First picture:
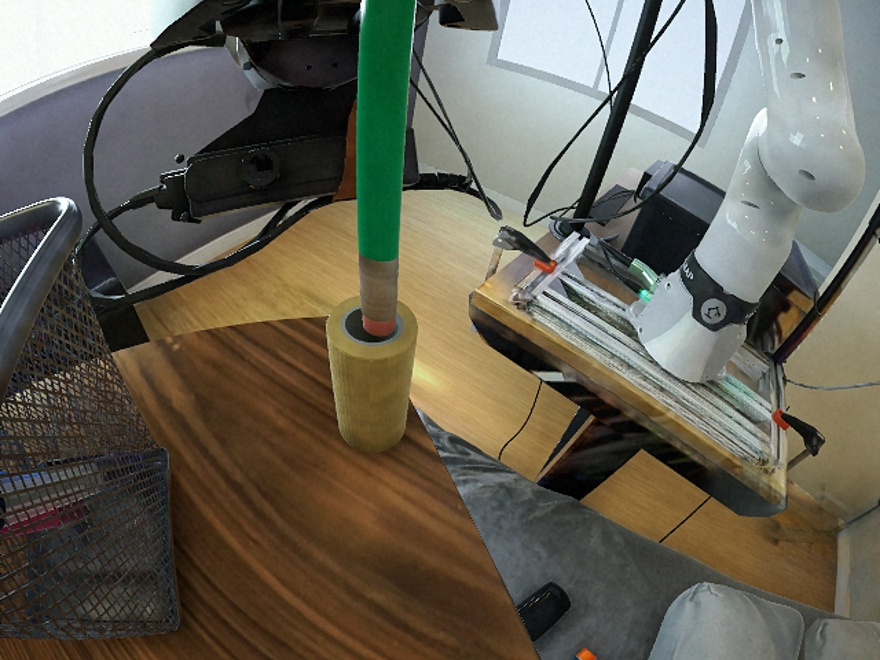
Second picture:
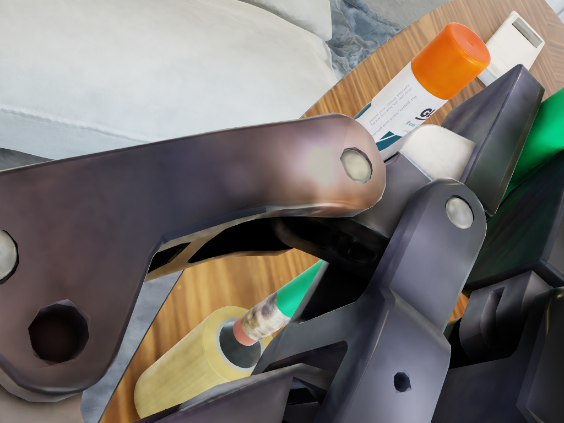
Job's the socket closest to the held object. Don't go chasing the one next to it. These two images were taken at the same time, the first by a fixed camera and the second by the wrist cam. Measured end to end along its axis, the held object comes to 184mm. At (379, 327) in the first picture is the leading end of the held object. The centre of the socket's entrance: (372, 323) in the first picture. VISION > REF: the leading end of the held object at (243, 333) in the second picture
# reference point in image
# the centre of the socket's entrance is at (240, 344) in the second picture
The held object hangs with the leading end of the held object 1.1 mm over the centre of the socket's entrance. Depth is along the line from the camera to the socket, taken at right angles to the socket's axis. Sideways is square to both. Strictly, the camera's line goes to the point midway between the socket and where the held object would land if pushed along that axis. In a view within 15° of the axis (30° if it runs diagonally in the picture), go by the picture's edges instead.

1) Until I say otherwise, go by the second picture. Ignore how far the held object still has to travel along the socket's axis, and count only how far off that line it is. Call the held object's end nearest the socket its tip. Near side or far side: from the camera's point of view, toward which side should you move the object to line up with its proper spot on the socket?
Near side
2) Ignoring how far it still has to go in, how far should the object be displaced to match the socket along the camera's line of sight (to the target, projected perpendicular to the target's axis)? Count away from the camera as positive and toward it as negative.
-2.5 mm
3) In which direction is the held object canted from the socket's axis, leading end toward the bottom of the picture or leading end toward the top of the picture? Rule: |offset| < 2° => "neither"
neither
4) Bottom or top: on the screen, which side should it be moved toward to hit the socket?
bottom
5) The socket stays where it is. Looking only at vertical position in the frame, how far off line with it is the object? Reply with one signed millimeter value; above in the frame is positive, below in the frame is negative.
+2.2 mm
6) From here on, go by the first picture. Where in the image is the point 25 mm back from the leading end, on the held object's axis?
(379, 252)
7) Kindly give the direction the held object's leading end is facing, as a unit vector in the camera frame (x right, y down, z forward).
[-0.11, 0.70, 0.70]
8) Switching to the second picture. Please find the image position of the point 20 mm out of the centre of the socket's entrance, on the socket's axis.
(274, 319)
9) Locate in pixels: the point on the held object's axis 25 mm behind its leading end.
(287, 302)
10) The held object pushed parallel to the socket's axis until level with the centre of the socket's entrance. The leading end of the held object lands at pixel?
(241, 334)
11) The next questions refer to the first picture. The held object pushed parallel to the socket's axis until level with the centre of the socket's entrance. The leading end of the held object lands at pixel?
(379, 330)
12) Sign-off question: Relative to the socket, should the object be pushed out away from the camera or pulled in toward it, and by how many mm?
Out away from the camera, 2.7 mm
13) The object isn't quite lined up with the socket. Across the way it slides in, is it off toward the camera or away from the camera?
toward
